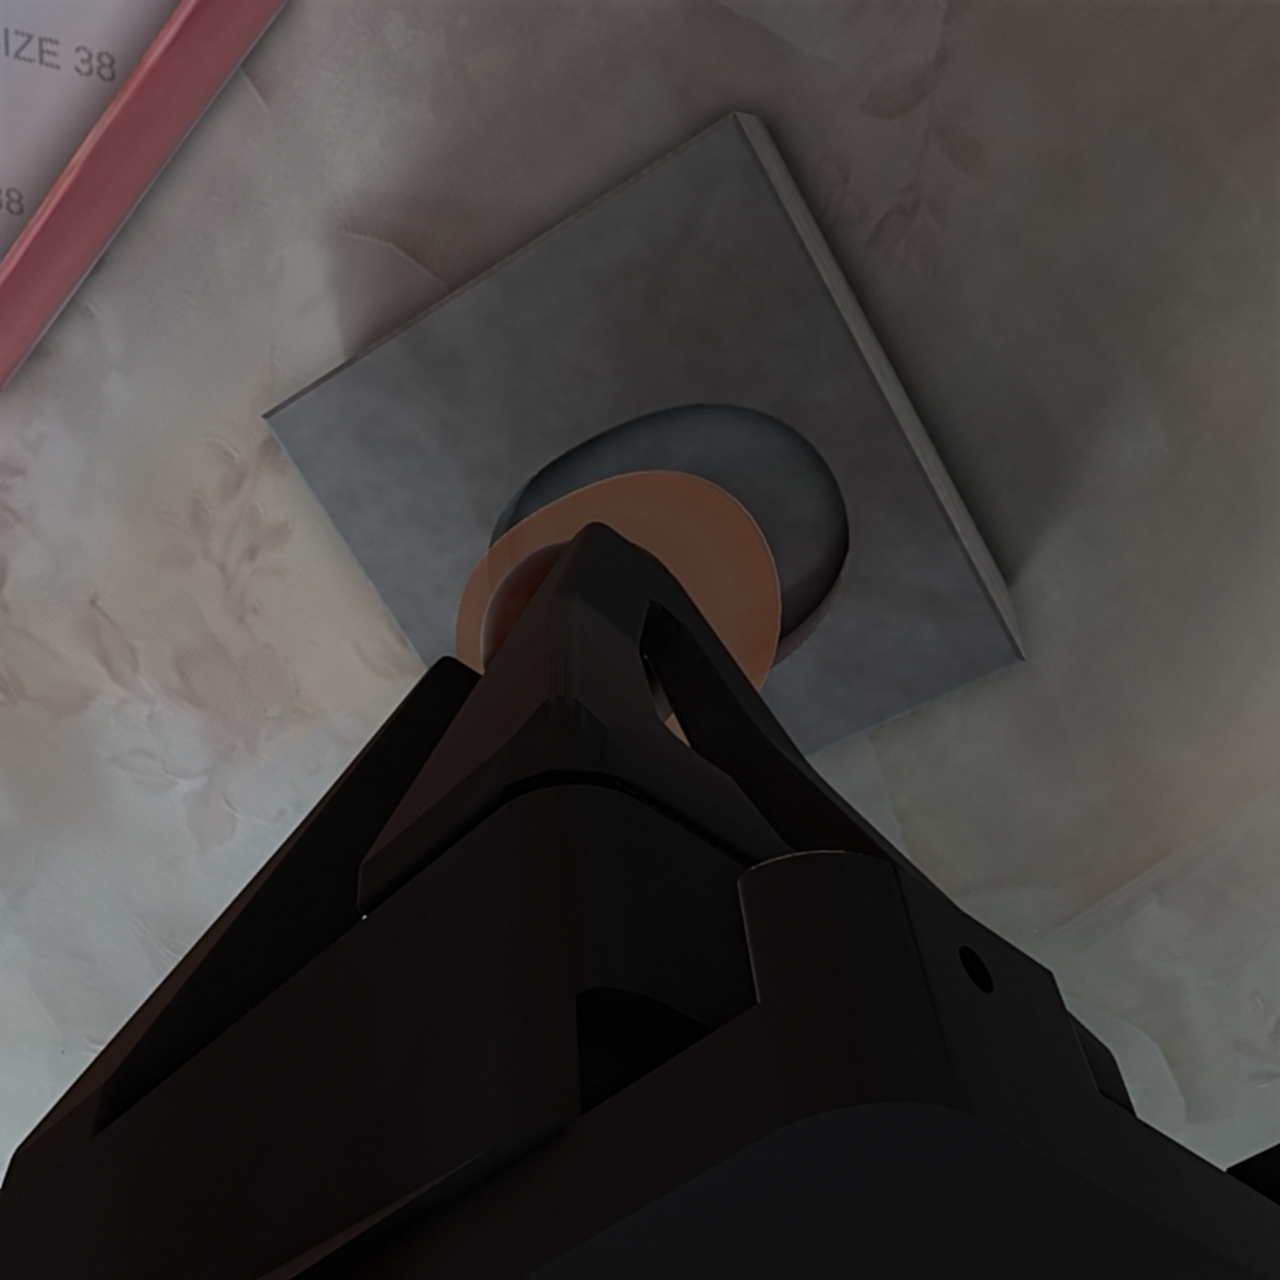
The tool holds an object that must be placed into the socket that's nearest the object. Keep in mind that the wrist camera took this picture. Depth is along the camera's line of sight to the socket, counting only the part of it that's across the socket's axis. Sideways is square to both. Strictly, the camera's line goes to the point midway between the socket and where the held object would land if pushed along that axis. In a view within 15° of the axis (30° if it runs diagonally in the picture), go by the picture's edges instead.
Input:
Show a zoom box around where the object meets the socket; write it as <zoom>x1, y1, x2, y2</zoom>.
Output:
<zoom>280, 300, 960, 980</zoom>
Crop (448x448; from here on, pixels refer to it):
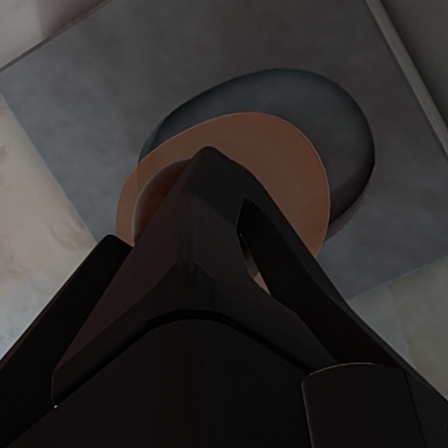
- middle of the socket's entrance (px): [252, 170]
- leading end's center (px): [217, 215]
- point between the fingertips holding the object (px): [178, 212]
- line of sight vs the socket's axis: 19 deg
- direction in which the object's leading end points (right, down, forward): [0.49, -0.03, 0.87]
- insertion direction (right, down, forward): [0.19, -0.34, 0.92]
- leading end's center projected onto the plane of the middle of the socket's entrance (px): [226, 199]
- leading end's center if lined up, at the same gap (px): [243, 184]
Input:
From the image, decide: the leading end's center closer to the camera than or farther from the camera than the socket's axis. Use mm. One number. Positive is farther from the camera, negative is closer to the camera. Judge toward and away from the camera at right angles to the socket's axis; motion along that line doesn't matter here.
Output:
8.4
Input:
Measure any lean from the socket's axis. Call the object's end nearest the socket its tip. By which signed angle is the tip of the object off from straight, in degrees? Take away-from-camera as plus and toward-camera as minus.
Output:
+5°
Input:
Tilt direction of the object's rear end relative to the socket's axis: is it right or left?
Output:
left
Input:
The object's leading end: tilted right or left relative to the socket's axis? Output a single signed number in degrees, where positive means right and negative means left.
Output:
25
